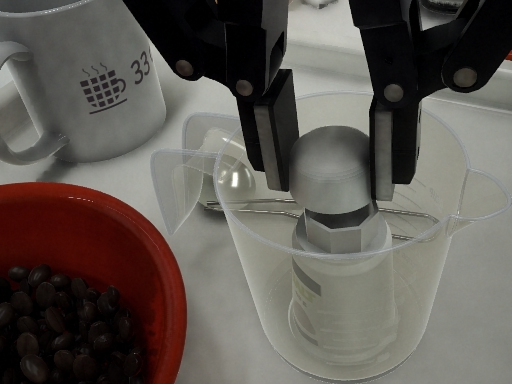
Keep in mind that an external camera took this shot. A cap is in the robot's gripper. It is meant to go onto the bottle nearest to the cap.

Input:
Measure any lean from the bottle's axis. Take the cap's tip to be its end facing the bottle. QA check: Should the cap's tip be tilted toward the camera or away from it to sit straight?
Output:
The tip should be tilted 2° away from the camera.
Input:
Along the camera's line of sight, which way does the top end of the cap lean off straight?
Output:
Away from the camera
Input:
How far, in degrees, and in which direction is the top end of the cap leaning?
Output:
2° to the left
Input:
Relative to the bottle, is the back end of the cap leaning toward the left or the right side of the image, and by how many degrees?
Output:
Toward the left side, 2 degrees
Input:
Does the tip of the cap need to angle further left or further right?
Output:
Further left
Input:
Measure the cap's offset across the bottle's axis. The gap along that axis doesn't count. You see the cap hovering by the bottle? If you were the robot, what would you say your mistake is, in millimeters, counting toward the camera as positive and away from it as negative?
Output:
-7.3 mm
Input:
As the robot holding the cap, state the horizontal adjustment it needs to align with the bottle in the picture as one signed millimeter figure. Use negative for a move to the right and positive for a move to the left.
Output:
-1.6 mm
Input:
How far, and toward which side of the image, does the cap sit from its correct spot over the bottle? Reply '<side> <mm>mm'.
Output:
left 1.6mm
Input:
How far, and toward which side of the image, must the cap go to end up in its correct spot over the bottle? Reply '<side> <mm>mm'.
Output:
right 1.6mm
